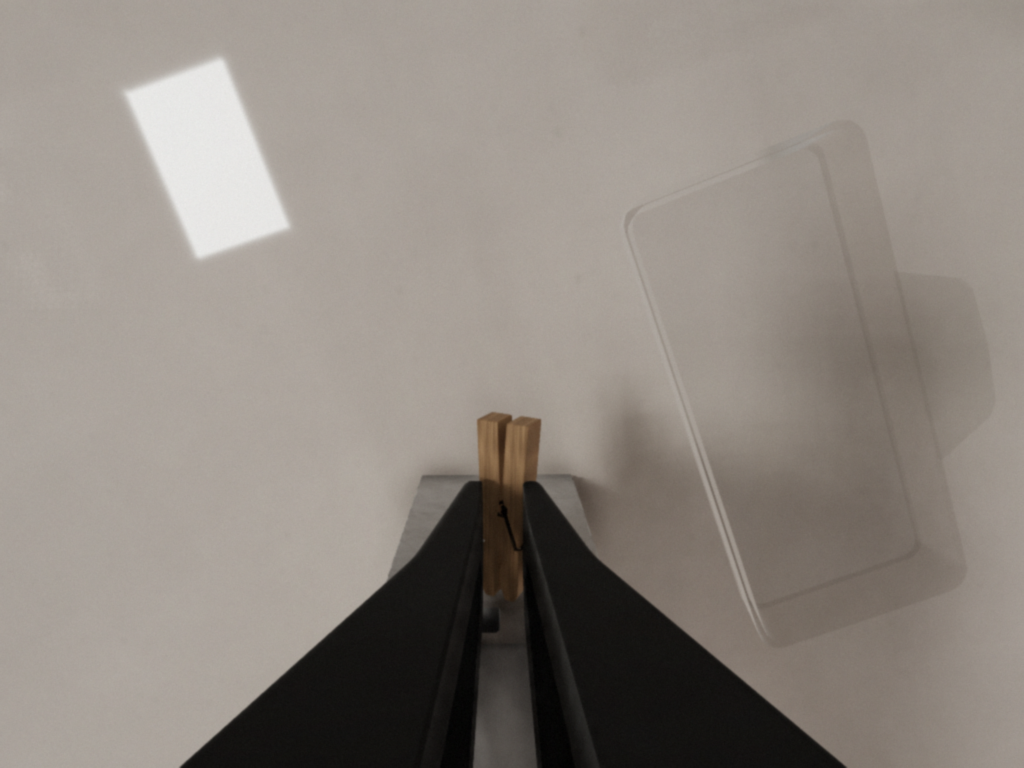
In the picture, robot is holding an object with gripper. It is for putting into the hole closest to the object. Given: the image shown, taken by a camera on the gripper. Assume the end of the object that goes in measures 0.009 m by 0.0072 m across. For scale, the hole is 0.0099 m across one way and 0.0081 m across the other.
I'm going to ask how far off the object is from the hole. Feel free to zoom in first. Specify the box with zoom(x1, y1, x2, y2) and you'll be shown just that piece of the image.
zoom(390, 400, 660, 670)
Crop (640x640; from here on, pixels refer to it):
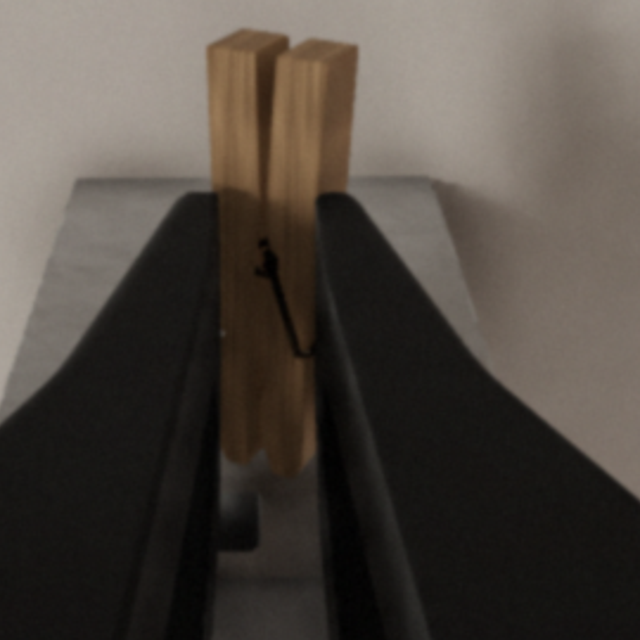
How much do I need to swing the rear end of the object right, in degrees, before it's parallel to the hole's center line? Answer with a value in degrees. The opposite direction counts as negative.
-1
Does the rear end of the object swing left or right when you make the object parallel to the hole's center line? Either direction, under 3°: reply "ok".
ok
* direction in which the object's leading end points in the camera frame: [-0.02, 0.98, 0.21]
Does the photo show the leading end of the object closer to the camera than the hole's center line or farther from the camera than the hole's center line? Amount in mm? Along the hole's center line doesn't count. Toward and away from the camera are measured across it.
6.0 mm farther
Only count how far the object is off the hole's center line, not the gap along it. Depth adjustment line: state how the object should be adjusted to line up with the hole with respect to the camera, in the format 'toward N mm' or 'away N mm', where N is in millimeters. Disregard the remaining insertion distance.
toward 6.0 mm
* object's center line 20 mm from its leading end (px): (279,235)
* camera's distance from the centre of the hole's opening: 12.4 cm
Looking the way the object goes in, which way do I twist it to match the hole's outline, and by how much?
Counterclockwise, 27°
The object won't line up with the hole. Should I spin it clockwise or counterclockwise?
Spin it 27° counterclockwise.
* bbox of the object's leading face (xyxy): [216, 422, 332, 483]
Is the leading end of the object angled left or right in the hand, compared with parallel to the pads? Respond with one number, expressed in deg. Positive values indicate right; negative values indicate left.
-1
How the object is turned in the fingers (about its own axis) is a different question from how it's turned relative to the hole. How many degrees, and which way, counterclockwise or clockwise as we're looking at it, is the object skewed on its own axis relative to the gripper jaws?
27 degrees clockwise
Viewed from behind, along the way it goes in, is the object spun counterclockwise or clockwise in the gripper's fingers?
clockwise
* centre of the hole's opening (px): (201,521)
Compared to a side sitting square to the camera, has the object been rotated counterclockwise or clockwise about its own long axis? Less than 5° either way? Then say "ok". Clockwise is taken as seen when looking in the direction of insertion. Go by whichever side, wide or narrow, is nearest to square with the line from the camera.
clockwise
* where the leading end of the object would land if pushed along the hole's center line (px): (274,477)
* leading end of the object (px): (274,451)
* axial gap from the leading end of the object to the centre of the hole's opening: 2.5 mm
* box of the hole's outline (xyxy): [139, 491, 261, 551]
